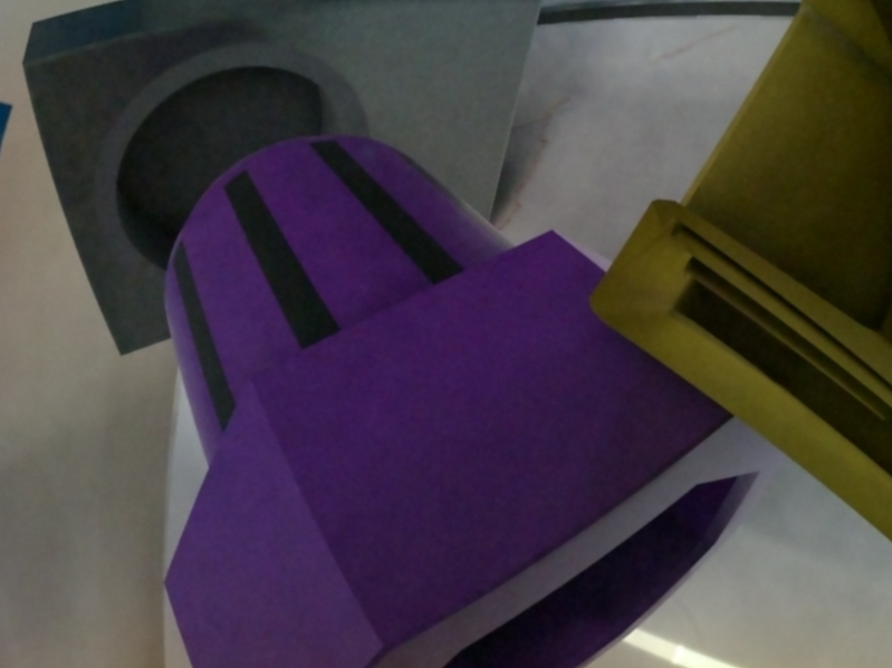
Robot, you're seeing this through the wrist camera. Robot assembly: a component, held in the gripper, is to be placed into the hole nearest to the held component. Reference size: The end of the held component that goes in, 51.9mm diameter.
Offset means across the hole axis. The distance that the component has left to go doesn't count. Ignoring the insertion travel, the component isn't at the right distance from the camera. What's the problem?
It's too close to the camera.
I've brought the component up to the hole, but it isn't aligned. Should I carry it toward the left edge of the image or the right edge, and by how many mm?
The left edge, 4 mm
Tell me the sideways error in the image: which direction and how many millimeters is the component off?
Right, 4 mm
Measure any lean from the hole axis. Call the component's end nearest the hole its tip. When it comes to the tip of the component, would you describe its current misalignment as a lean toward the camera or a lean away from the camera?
Away
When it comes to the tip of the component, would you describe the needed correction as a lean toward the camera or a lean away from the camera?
Toward
